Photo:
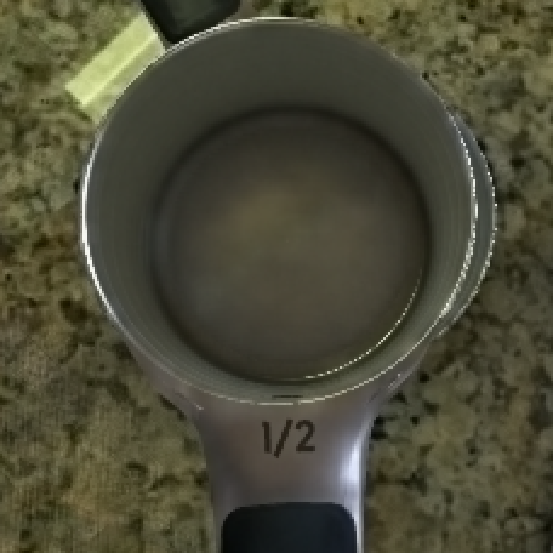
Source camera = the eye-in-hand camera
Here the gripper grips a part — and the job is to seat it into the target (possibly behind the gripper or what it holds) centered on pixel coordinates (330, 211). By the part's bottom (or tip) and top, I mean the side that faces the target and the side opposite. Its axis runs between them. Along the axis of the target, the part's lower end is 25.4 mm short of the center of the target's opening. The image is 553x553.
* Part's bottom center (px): x=288, y=243
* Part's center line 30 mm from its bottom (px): x=278, y=213
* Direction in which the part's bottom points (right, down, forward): [0.00, 0.10, 1.00]
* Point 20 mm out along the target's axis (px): x=331, y=188
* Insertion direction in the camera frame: [-0.01, 0.15, 0.99]
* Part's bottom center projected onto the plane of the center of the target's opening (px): x=293, y=266
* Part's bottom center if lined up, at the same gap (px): x=331, y=181
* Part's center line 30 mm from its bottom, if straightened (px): x=280, y=205
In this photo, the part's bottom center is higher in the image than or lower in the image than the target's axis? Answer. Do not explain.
Lower
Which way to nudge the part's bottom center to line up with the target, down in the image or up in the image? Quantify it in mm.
Up, 15 mm
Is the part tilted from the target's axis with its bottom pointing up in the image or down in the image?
Up
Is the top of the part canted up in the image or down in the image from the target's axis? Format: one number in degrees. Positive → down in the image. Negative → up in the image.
3
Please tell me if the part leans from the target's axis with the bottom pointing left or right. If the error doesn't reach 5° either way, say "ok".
ok
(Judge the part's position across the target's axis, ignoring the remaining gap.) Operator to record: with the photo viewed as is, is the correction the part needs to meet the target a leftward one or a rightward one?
Rightward
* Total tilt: 3°
